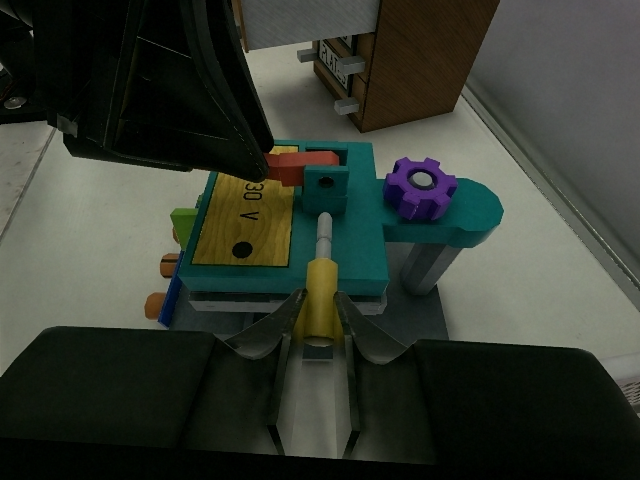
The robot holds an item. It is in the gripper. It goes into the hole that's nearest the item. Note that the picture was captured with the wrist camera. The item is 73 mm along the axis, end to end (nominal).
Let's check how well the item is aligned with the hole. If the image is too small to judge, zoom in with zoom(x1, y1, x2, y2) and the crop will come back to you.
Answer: zoom(260, 140, 380, 260)
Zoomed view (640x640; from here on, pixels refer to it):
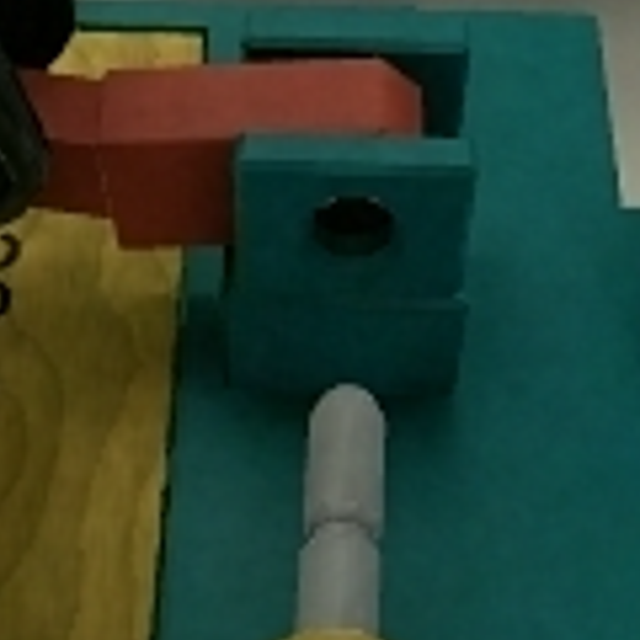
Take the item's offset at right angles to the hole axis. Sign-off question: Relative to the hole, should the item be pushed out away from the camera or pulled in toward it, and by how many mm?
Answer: Out away from the camera, 2.1 mm
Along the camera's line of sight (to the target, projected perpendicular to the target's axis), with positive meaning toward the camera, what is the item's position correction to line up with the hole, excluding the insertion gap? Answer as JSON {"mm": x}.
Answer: {"mm": -2.1}
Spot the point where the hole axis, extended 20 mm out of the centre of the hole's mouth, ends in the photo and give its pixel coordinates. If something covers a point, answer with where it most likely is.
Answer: [349, 365]
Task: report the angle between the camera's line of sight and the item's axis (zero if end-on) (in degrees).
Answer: 50
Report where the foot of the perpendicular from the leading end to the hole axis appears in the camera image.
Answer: [348, 410]
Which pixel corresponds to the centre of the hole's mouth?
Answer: [352, 236]
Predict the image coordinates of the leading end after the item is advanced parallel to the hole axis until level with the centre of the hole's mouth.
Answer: [353, 223]
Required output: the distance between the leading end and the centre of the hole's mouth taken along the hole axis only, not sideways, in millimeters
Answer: 26.5
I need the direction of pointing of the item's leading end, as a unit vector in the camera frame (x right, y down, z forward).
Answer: [0.05, -0.82, 0.58]
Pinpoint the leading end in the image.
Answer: [348, 399]
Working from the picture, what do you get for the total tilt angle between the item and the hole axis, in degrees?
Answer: 2
